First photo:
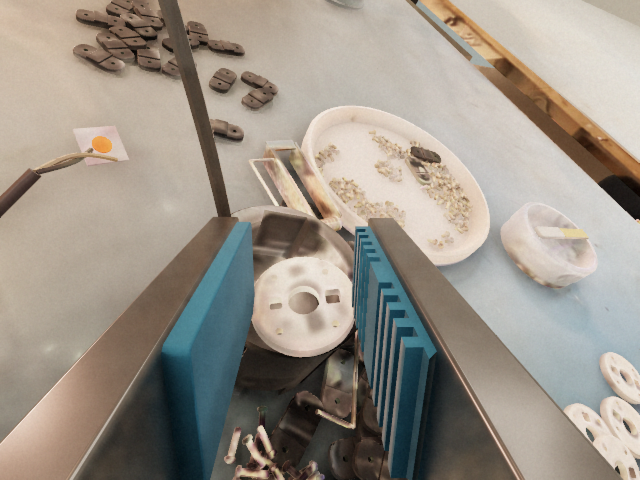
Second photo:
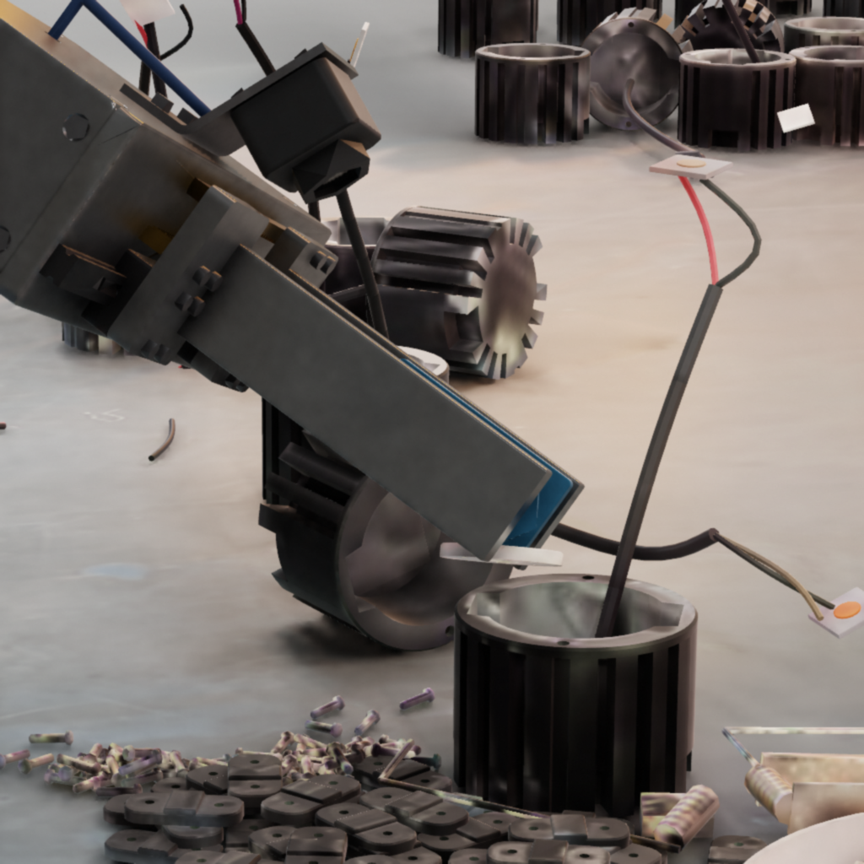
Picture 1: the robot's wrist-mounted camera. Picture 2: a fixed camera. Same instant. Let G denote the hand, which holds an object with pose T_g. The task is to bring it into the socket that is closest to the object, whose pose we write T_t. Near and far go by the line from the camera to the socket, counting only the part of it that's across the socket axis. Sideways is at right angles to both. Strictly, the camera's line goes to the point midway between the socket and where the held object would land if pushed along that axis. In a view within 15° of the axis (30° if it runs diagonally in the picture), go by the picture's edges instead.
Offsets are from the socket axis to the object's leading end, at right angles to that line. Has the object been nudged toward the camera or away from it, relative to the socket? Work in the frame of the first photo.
Toward it

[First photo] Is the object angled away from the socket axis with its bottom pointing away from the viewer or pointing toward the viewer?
Away

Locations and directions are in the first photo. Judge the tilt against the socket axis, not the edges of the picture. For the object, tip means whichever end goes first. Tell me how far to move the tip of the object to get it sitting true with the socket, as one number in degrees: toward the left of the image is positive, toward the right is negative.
17.3°
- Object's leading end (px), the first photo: [303, 305]
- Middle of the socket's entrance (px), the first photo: [289, 270]
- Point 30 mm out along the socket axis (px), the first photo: [330, 202]
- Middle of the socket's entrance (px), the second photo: [575, 609]
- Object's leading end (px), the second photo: [501, 561]
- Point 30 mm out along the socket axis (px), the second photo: [578, 470]
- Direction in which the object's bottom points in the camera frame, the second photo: [-0.08, 0.99, -0.08]
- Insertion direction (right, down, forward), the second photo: [-0.01, 0.97, 0.26]
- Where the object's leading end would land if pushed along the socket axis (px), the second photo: [500, 604]
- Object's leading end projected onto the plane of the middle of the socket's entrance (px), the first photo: [291, 321]

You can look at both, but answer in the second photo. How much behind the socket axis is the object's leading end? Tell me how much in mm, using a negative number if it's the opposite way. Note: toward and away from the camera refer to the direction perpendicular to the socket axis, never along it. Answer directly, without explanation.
+2.4
